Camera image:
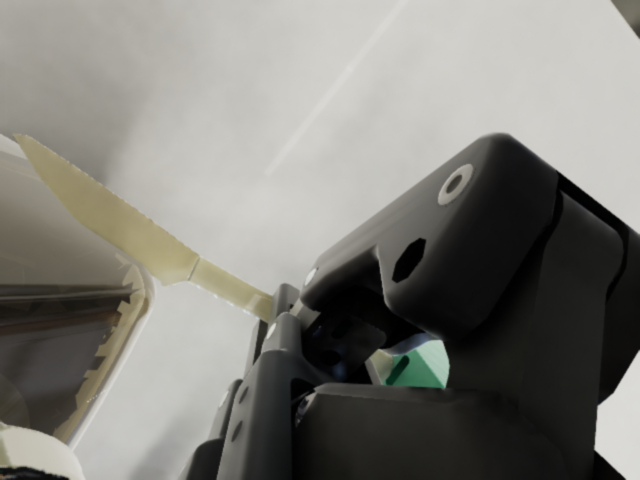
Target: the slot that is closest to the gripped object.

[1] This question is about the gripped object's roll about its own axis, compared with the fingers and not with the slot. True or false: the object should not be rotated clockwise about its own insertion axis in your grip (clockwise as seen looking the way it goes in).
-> False
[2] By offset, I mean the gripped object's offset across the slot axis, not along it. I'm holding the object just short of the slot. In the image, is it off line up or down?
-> down
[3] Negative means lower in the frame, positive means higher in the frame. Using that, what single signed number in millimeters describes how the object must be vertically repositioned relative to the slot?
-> +2.0 mm
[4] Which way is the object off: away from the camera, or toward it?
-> away
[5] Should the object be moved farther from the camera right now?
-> No
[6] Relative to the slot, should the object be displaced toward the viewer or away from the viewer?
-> Toward the viewer
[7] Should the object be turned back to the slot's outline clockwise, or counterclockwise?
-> clockwise
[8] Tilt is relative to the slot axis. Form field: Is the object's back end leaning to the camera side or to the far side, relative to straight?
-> The back end leans 4° to the far side.
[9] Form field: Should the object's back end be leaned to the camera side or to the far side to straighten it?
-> The back end should be leaned 4° to the camera side.
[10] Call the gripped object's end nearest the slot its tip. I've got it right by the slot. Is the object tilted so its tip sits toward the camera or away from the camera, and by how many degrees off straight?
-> Tip toward the camera, 4°
